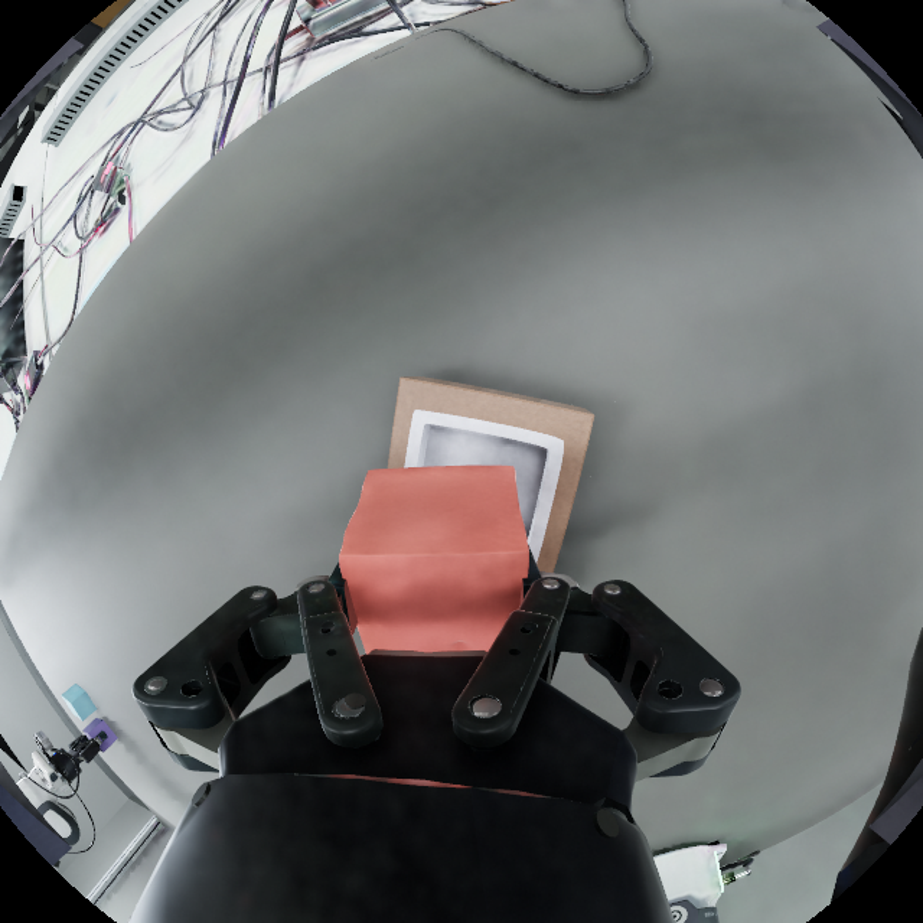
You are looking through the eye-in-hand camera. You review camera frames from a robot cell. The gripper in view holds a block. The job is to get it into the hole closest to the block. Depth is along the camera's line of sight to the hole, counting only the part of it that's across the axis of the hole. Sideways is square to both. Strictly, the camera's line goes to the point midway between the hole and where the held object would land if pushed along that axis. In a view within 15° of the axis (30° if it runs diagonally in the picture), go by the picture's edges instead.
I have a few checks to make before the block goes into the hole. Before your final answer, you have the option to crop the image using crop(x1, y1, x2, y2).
crop(300, 370, 580, 650)
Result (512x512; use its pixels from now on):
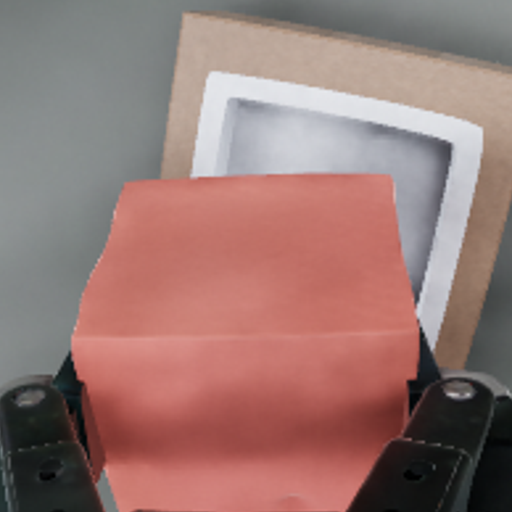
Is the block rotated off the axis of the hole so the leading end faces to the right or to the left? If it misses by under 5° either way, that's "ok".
left
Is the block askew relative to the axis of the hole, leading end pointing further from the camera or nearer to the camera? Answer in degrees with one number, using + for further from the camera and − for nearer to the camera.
-8
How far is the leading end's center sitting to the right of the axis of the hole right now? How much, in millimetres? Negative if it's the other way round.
-6.8
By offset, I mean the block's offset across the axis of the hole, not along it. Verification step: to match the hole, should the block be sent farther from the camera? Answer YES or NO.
NO
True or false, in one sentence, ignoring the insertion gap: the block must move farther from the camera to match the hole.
False, it must not move farther from the camera.
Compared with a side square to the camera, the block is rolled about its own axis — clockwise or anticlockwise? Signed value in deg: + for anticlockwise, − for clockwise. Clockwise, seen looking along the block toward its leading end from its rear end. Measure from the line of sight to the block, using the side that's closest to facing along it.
4
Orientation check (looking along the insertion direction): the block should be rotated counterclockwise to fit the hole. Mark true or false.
False
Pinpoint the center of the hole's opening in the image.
(322, 222)
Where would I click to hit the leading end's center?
(264, 281)
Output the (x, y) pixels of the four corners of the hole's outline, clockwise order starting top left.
(226, 92), (462, 140), (412, 343), (196, 294)
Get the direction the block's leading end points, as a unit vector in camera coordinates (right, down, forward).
[-0.02, -0.44, 0.90]
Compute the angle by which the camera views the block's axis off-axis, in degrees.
35°
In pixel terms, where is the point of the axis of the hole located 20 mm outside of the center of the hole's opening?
(312, 245)
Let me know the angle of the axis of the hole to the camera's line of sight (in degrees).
19°
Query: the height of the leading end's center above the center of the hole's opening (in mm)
27.5 mm
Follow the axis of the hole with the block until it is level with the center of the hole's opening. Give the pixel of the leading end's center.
(284, 245)
